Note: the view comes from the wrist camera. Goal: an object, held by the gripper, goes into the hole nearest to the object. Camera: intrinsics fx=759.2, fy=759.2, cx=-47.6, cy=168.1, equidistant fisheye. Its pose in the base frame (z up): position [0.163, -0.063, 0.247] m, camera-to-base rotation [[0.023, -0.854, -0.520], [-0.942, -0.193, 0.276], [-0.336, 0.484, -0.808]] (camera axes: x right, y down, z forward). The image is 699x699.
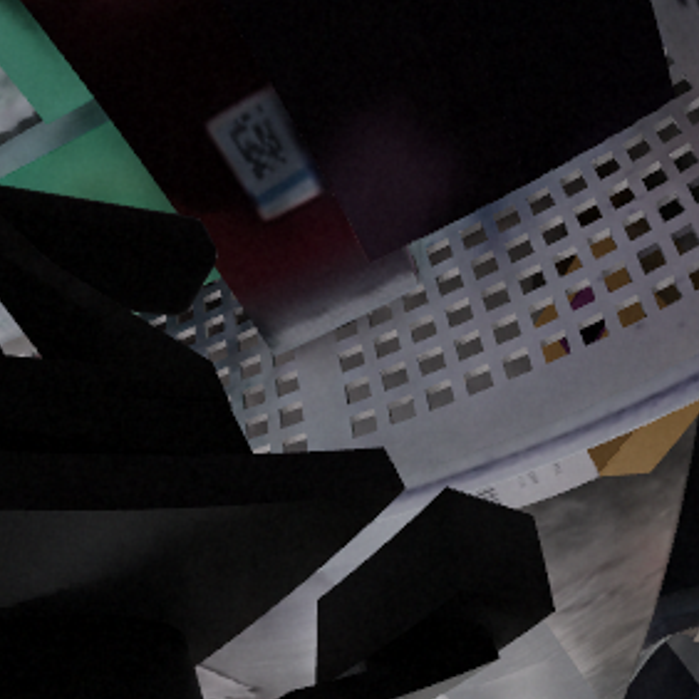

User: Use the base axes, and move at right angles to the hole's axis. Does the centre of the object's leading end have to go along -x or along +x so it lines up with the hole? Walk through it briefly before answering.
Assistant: Move down in the image ≈ -0.1 mm, along [-0.80, -0.06, 0.60]
Move farther from the camera ≈ 11.9 mm, along [-0.59, 0.24, -0.77]
x: -0.1 × -0.8 + 11.9 × -0.59 = -6.9 mm
Answer: -x
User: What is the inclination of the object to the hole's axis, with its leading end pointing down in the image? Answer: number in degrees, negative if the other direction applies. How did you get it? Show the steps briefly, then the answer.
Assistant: Leading end at (197, 269)
30 mm back along its center line: (92, 253)
If it were straight, that would be at (83, 252)
The difference has a component of 0.2 px down in the image
At about 4.15 px/mm, that's 0.2 / 4.15 = 0.0 mm
Its tail end leans asin(0.0 / 30) = 0° that way
Answer: 0
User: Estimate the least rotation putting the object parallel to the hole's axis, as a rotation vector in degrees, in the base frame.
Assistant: [-12, -1, 9]
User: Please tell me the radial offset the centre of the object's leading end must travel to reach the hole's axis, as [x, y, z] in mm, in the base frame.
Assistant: [-7.0, 2.9, -9.2]
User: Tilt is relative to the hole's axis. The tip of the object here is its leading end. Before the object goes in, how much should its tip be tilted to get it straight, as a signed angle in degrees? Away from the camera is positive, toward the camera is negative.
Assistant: -15°
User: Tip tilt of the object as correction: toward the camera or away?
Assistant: As correction, the tip should be tilted 15° toward the camera.
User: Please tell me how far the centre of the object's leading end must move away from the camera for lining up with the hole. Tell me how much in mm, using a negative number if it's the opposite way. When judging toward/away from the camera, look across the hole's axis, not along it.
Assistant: +11.9
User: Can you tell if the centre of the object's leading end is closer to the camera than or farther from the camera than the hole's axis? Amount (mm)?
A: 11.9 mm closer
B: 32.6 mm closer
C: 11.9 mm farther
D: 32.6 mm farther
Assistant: A
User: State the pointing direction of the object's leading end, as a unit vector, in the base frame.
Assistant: [-0.24, -0.87, -0.42]
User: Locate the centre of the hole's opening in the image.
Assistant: (586, 318)
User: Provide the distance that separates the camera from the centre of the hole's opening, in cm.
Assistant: 29.1 cm
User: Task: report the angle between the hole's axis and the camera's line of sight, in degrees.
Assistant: 43
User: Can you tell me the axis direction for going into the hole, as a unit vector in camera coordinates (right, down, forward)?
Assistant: [0.99, 0.16, -0.03]
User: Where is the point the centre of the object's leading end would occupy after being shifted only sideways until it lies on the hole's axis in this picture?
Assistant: (184, 267)
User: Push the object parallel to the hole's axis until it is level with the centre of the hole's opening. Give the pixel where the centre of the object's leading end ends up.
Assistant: (609, 321)
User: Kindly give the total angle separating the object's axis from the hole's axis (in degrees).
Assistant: 15
